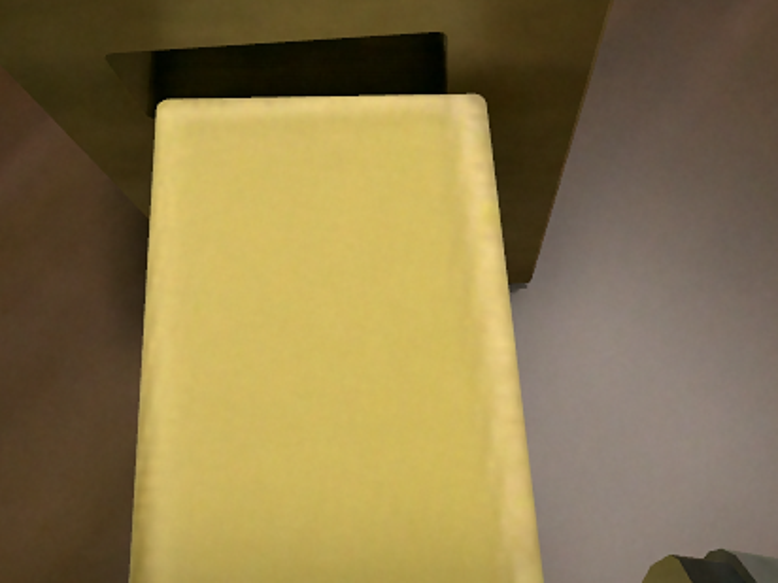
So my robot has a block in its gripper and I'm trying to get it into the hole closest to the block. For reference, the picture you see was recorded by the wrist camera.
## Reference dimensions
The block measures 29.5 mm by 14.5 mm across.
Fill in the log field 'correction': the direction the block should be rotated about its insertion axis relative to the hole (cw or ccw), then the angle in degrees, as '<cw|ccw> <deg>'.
ccw 8

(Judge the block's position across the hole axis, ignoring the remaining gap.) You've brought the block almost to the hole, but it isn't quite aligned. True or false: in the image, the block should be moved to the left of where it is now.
True

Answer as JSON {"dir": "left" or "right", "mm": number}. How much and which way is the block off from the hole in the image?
{"dir": "right", "mm": 3.4}

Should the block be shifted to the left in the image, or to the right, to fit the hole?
It should be shifted to the left.

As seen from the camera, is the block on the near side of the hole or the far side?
far

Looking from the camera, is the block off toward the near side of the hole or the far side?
Far side

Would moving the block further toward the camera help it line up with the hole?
Yes

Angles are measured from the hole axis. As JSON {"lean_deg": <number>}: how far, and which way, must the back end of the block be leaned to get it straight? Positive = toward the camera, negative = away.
{"lean_deg": -2}

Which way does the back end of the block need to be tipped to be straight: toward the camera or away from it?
The back end needs to be tipped away from the camera.

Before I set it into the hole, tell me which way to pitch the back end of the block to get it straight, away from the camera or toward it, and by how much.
Away from the camera by 2°
